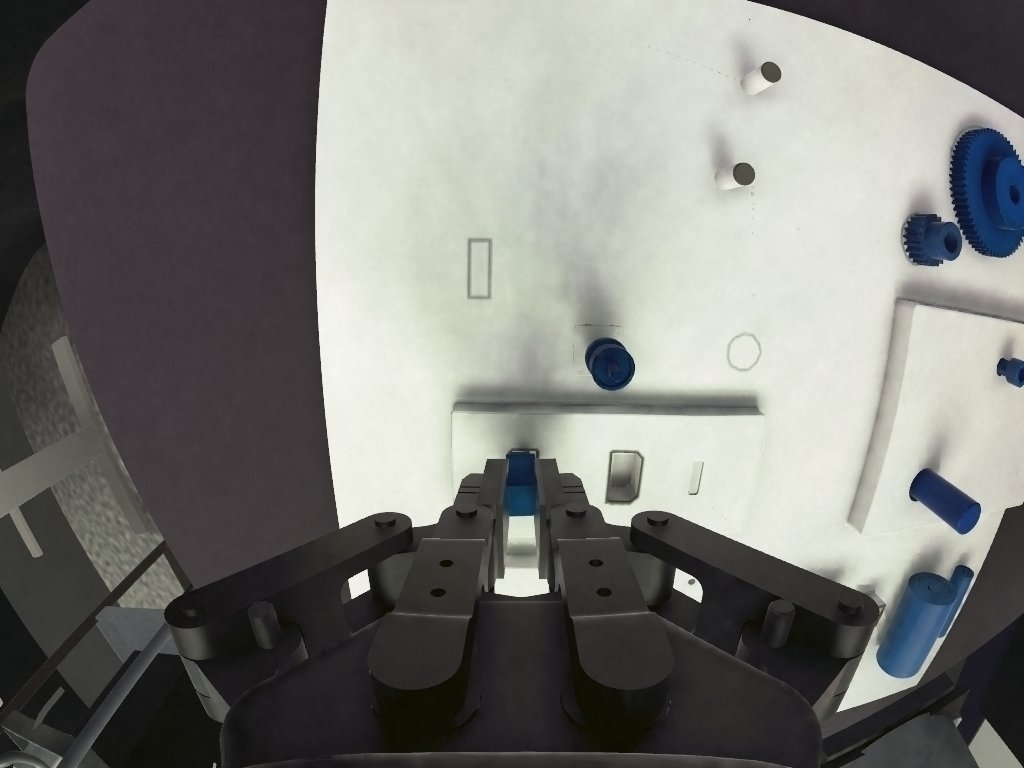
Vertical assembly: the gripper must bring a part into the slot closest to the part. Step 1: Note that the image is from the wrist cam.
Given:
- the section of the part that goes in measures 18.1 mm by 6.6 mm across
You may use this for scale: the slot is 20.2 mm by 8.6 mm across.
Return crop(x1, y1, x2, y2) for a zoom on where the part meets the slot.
crop(450, 410, 590, 550)
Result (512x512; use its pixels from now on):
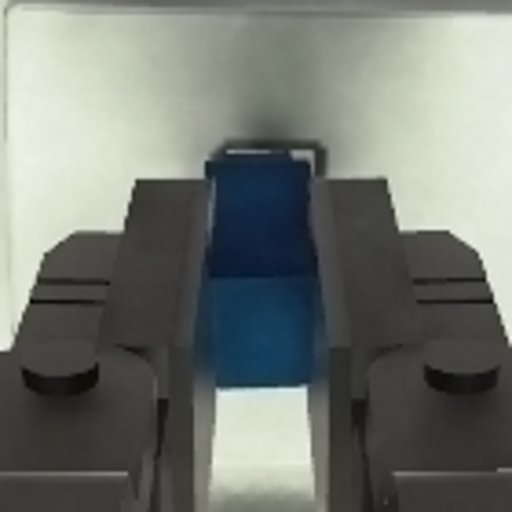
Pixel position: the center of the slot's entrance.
(268, 244)
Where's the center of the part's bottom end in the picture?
(264, 241)
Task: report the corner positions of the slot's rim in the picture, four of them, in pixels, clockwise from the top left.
(225, 149), (315, 150), (308, 335), (222, 334)
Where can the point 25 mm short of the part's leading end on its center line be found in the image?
(268, 328)
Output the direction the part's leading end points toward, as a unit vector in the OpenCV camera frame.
[0.01, -0.10, 0.99]
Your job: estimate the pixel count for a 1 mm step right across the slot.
10.2
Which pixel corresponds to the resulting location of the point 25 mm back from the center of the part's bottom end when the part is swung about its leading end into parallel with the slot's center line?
(267, 376)
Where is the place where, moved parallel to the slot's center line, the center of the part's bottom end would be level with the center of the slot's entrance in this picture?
(264, 219)
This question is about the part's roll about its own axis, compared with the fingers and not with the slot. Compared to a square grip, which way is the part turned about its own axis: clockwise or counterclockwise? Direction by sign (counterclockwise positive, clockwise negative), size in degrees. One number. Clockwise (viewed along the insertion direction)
4.2
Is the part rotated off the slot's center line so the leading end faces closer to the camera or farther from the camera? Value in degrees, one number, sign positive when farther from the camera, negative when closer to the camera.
10.1
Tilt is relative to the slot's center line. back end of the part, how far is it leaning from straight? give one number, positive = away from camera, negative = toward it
-10.1°
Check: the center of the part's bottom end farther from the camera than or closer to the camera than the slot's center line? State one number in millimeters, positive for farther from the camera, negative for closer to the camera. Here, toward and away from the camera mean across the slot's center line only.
-2.7
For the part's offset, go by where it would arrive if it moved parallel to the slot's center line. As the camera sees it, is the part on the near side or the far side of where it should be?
the near side
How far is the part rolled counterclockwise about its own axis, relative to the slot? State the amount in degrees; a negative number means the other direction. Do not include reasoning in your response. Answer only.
5.6
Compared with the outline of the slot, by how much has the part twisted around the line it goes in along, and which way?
Anticlockwise, 5.6°.
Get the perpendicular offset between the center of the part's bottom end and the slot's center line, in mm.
2.8 mm
